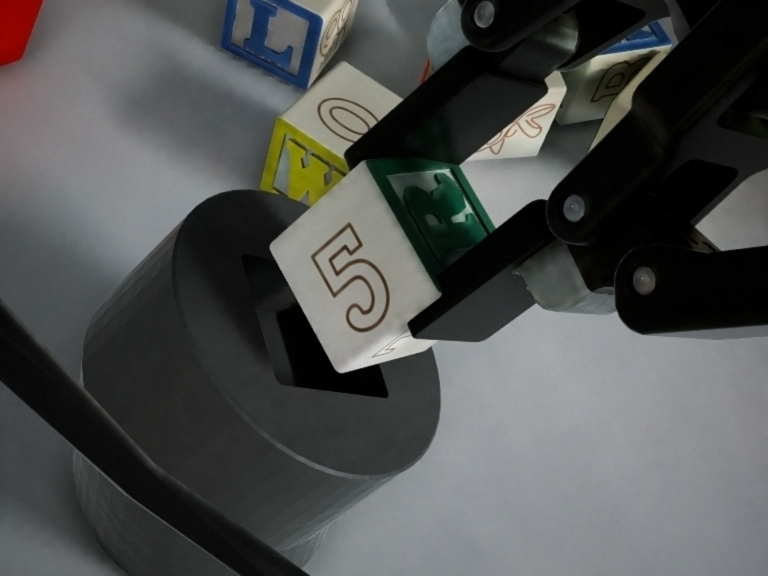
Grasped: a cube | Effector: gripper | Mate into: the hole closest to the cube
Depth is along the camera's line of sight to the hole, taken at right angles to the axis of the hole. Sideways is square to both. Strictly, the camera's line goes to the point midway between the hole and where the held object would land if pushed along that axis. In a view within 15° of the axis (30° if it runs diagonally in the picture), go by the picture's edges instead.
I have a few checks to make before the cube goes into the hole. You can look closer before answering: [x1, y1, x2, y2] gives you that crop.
[190, 100, 540, 450]
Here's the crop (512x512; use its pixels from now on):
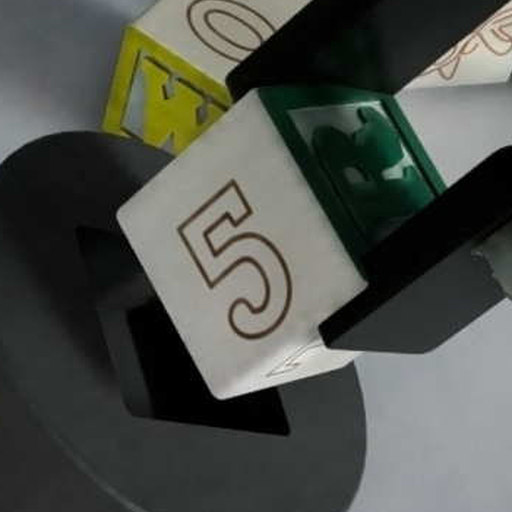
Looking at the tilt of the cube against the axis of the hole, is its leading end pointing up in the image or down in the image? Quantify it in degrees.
up, 1°
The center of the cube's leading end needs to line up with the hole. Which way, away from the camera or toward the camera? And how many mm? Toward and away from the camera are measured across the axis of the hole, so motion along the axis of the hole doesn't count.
away, 3.4 mm
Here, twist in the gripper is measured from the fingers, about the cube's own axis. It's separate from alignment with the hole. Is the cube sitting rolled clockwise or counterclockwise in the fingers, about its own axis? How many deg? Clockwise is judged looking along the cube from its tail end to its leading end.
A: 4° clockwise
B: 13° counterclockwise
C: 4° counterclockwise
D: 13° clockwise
B
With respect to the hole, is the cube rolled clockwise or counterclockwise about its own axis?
counterclockwise
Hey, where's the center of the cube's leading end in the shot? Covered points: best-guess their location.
x=230, y=292
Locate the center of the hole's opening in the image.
x=184, y=331
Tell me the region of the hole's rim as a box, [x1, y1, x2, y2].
[72, 224, 293, 437]
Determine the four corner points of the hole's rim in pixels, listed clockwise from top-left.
x=72, y=224, x=234, y=255, x=293, y=437, x=127, y=417
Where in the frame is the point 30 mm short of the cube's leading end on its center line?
x=373, y=178
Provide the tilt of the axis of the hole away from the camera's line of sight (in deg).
53°
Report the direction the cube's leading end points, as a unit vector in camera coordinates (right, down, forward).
[-0.64, 0.51, 0.57]
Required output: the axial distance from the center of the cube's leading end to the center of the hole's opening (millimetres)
13.3 mm
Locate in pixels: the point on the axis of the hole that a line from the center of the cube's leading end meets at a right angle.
x=241, y=283
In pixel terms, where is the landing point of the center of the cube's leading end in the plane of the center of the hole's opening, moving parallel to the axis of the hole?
x=173, y=341
